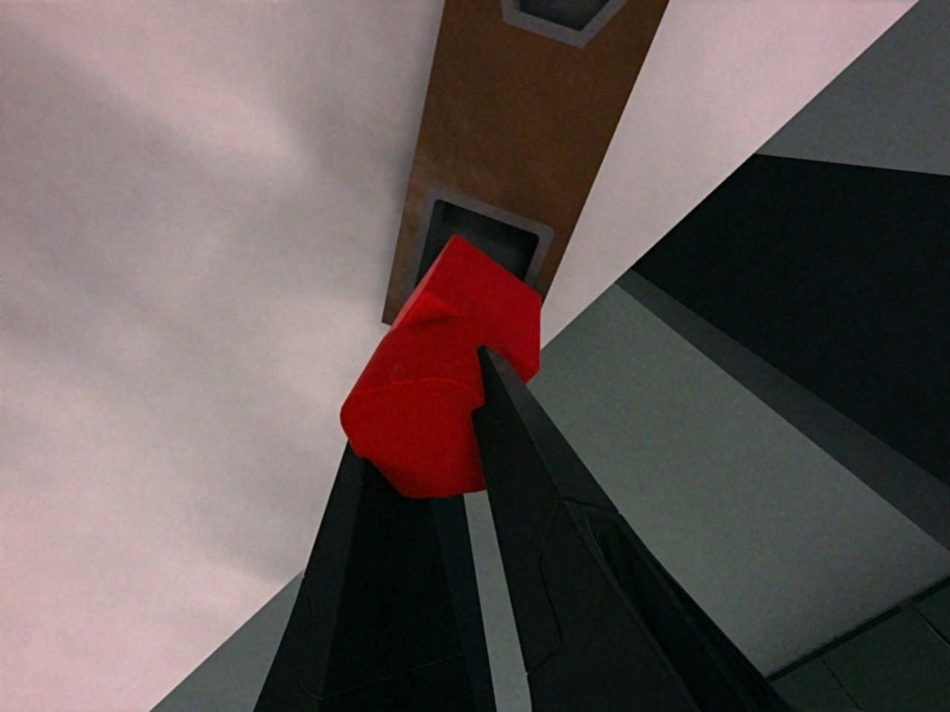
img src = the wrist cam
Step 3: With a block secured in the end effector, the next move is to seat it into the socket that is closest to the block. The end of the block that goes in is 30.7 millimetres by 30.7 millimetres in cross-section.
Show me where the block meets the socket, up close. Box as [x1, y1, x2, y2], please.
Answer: [260, 140, 660, 540]
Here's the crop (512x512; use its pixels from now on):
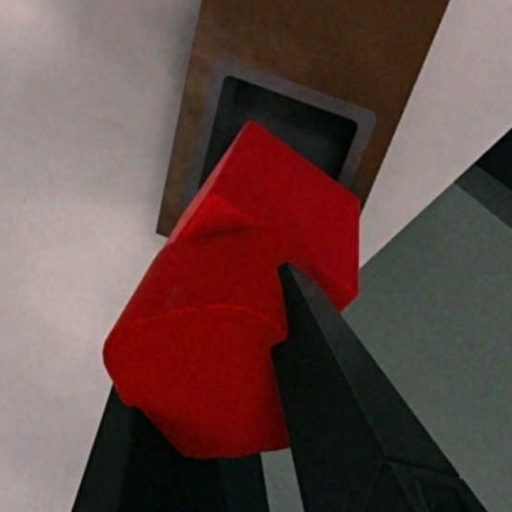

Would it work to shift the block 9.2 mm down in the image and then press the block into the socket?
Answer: Not yet. That move goes the wrong way. Swing the block's back end 6° left and 5° up in the image, pivoting on its leading end. Twist it 19° counterclockwise, as seen from its back end. Shift the block 9.2 mm up in the image. Then guide it straight in.

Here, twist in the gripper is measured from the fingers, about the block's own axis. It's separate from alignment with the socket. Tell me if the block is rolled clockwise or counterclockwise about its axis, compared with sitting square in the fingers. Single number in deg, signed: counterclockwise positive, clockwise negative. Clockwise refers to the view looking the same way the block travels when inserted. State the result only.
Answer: 21

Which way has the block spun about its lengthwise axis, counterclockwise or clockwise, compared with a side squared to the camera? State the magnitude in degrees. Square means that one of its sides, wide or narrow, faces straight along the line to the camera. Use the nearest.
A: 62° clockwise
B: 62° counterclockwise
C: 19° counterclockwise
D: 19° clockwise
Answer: D
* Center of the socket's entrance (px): (271, 163)
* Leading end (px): (268, 209)
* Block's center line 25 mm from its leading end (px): (249, 266)
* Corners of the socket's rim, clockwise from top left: (225, 73), (359, 122), (313, 244), (195, 199)
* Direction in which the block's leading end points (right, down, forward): [0.13, -0.55, 0.83]
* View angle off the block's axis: 28°
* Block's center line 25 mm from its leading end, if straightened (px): (237, 256)
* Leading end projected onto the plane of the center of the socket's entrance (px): (273, 201)
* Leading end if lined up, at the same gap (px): (266, 170)
